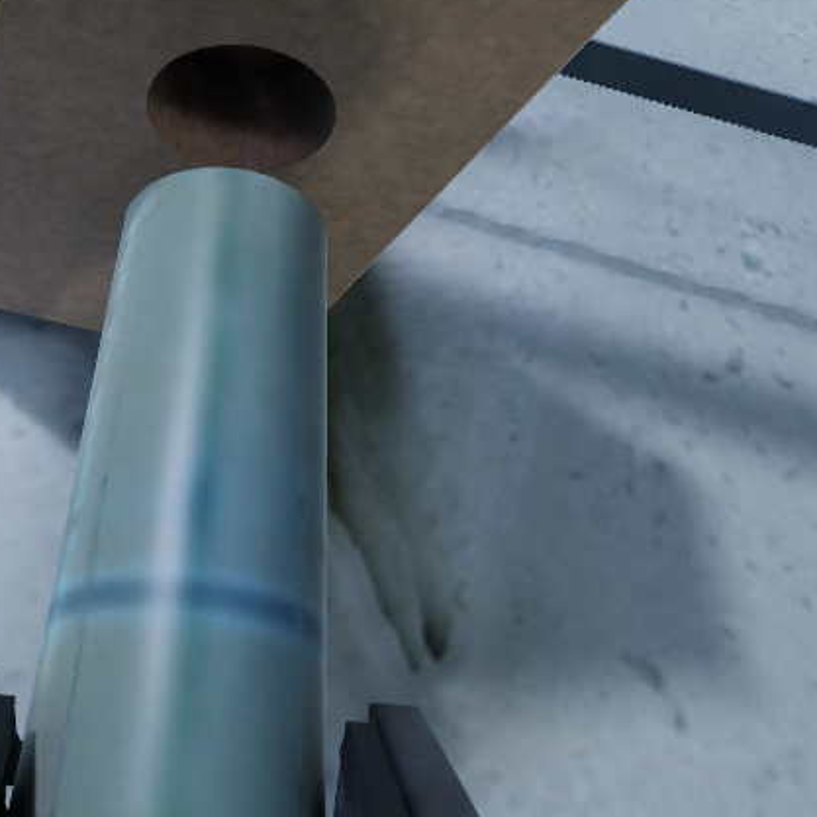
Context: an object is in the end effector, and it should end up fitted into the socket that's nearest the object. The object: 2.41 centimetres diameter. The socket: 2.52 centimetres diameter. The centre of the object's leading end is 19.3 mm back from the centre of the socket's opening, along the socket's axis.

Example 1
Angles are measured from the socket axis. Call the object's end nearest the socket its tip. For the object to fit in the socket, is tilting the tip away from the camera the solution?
No
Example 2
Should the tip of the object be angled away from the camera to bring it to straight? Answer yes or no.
no
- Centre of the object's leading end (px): (225, 233)
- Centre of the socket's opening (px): (241, 113)
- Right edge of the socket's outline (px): (335, 123)
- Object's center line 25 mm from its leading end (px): (206, 425)
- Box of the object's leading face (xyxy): [124, 164, 326, 292]
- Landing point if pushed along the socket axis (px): (237, 112)
